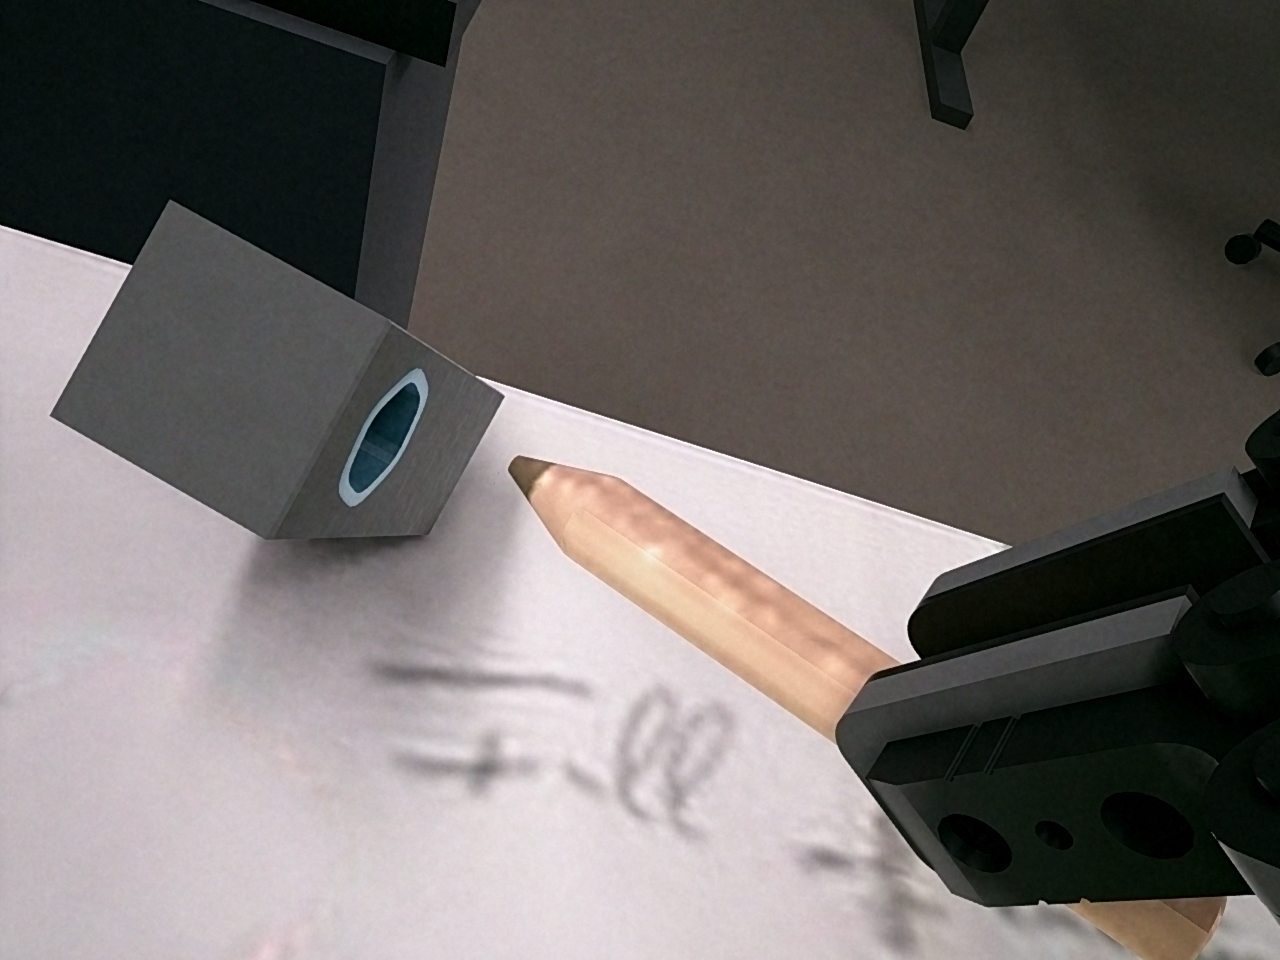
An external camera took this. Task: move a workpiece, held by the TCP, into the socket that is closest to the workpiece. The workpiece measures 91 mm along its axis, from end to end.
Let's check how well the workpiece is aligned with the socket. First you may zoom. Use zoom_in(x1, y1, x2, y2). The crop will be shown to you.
zoom_in(190, 190, 770, 770)
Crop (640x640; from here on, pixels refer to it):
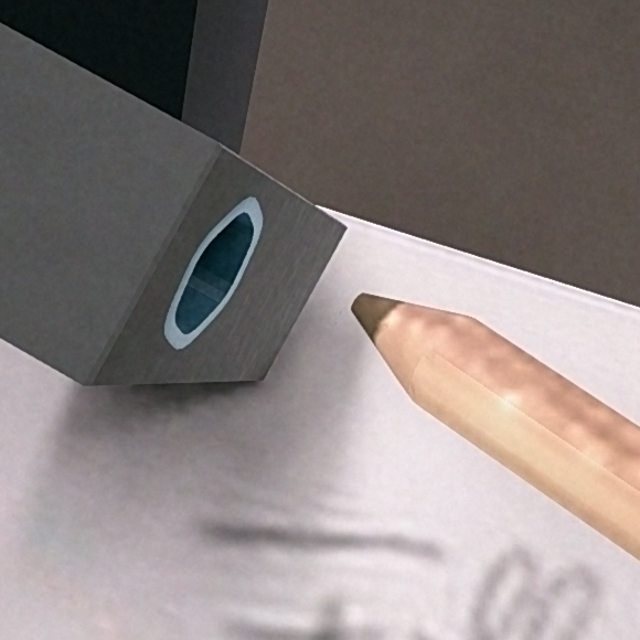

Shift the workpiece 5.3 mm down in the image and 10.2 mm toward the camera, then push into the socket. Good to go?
No. That move goes the wrong way. Swing the workpiece's tail end 5 deg up in the image and 13 deg away from the camera, pivoting on its leading end. Shift the workpiece 5.3 mm down in the image and 10.2 mm away from the camera. Then slide it straight in.
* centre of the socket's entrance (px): x=215, y=274
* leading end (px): x=358, y=302
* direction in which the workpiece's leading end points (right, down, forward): [-0.80, -0.52, 0.30]
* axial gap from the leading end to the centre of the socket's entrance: 19.4 mm
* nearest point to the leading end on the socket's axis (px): x=349, y=348
